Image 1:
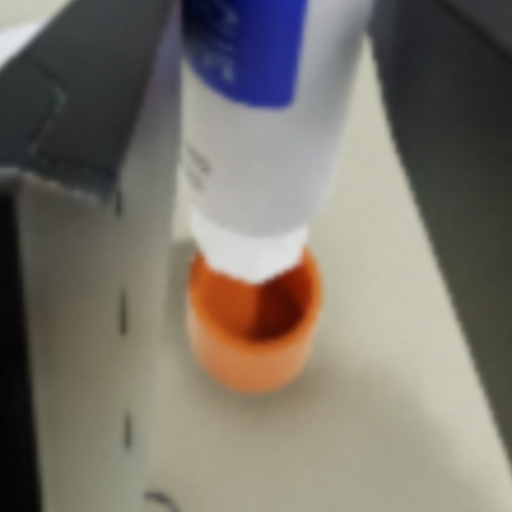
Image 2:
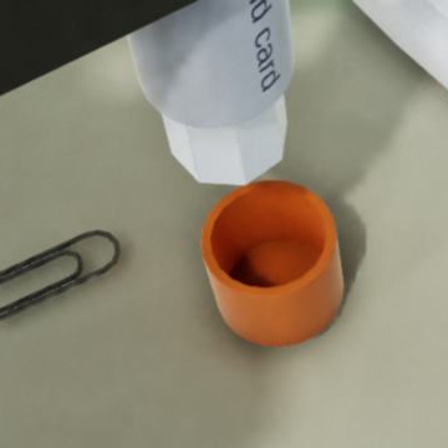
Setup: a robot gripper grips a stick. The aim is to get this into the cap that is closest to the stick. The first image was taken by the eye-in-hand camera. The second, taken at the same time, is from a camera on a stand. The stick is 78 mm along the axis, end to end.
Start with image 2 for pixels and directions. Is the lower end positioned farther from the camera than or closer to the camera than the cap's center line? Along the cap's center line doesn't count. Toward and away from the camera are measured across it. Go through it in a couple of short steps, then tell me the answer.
Image 2: lower end at (229, 137), cap at (268, 236)
Image 1: lower end at (249, 225), cap at (254, 284)
Let g be the gap along the axis, d the offset away from image 2's camera, and s the offset to the right in image 2
s ≈ -2.2 mm
In image 2 it looks 14.9 mm out along the axis: 0.52 g + 0.85 d + 0.01 s = 14.9
In image 1 it looks -1.6 mm across the axis (right is positive): -0.99 d - 0.14 s = -1.6
Solving: g = 25.5 mm, d = 1.9 mm
So: farther
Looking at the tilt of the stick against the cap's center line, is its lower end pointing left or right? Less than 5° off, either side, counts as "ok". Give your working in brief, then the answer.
Lower end at (229, 137)
20 mm back along its center line: (213, 48)
If it were straight, that would be at (207, 47)
The difference has a component of 5.0 px right
At about 7.79 px/mm, that's 5.0 / 7.79 = 0.6 mm
Its upper end leans asin(0.6 / 20) = 2° that way, so its lower end points left
So: ok
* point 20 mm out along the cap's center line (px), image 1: (260, 227)
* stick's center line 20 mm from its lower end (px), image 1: (257, 148)
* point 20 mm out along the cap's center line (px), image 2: (252, 165)
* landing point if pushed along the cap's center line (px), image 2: (252, 229)
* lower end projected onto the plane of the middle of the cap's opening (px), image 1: (243, 297)
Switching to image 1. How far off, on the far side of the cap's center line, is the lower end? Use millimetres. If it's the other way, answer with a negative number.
-2.4
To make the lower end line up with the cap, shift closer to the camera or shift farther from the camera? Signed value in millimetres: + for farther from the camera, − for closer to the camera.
+2.4
